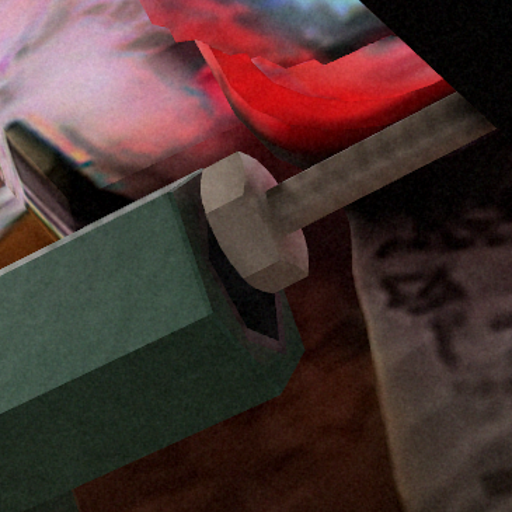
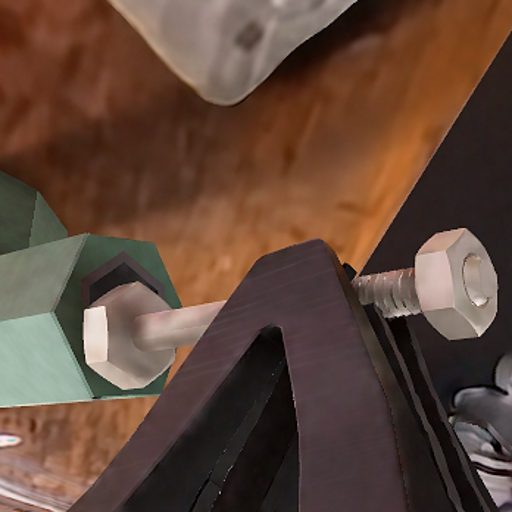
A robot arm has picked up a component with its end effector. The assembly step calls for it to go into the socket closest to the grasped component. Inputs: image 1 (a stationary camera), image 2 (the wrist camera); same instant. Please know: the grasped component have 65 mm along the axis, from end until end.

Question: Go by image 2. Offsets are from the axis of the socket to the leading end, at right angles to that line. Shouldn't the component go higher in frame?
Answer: Yes

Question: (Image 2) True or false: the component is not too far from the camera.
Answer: True
